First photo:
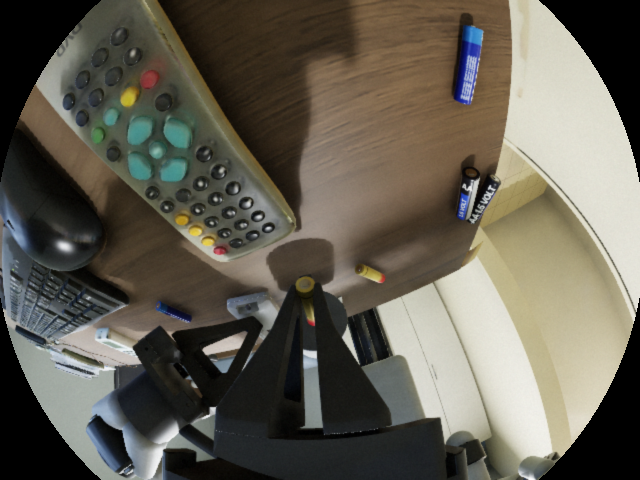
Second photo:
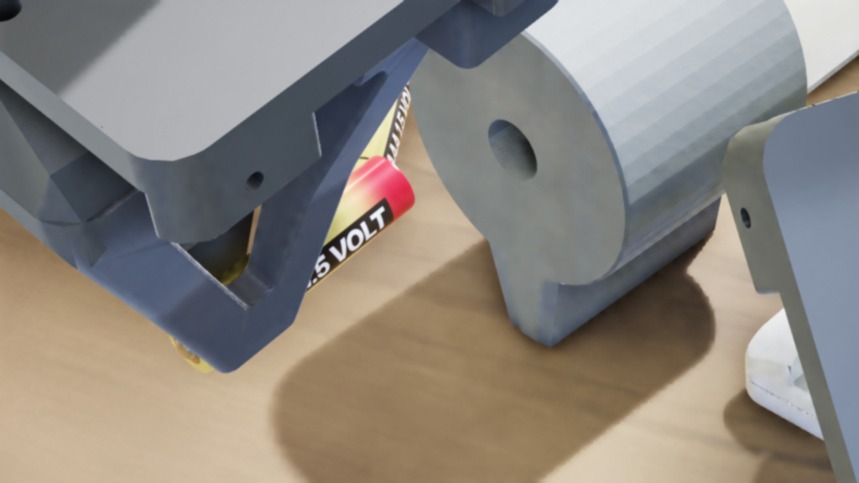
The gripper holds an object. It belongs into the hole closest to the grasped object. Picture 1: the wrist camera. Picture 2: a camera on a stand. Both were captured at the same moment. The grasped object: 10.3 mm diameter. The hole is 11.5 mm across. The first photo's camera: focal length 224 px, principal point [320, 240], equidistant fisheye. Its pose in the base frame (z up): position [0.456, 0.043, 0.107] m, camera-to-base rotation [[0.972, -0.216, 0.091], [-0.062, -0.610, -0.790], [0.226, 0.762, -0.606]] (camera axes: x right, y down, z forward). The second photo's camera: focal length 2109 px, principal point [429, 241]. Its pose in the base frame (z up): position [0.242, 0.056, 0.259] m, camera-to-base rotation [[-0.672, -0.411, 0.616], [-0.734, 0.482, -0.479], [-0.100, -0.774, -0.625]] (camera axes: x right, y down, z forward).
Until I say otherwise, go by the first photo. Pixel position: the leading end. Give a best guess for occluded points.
[314, 319]
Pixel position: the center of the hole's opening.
[314, 319]
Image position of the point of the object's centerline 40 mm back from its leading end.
[305, 287]
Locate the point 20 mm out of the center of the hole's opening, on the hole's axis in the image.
[312, 310]
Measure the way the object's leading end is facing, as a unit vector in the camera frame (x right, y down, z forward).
[0.10, 0.71, 0.70]
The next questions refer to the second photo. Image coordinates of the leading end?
[394, 180]
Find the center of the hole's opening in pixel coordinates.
[512, 150]
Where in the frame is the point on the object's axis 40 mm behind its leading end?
[202, 333]
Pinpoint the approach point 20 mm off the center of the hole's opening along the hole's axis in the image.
[423, 207]
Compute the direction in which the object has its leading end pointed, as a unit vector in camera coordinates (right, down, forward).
[0.71, -0.59, 0.39]
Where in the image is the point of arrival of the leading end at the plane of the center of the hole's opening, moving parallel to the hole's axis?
[506, 109]
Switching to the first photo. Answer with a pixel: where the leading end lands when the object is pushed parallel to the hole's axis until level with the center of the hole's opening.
[317, 328]
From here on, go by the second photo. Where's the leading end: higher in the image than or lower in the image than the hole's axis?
Higher
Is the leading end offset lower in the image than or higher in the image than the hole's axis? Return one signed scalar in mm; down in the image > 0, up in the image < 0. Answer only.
-6.2
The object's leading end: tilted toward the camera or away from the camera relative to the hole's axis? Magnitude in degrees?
Toward, 5°
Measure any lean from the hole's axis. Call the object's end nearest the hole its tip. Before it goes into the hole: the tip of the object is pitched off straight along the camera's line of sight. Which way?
Toward the lens
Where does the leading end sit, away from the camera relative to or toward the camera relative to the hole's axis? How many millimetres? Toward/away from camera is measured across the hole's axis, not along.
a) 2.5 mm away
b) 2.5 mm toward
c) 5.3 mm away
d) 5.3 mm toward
d
